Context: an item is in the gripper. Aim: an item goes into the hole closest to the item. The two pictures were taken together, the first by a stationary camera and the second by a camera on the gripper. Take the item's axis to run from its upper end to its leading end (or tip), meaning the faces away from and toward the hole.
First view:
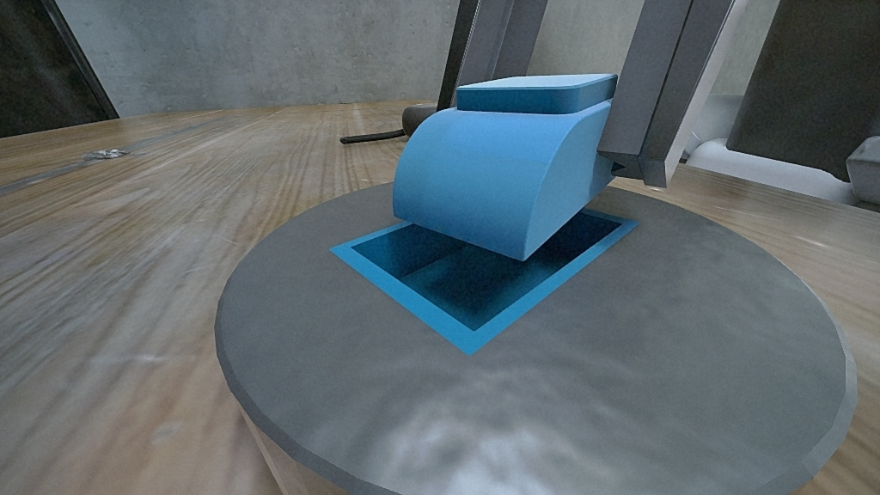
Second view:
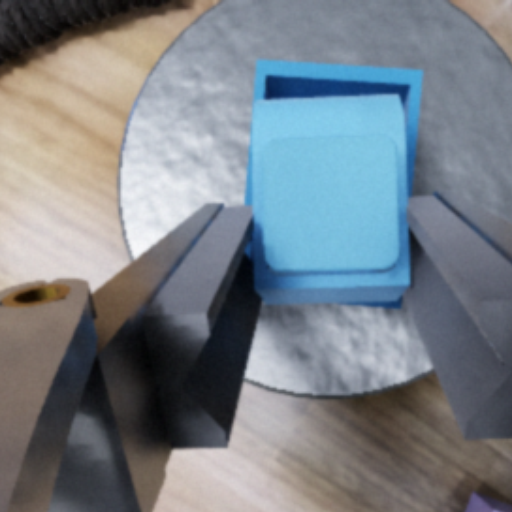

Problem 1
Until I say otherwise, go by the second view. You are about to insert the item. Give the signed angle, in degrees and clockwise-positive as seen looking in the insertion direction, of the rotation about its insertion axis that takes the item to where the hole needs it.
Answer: +6°

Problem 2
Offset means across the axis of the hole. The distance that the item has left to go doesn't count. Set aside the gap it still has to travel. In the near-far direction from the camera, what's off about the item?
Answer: It's too near the camera.

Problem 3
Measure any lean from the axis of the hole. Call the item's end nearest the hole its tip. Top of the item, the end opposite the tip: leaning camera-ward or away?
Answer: Away
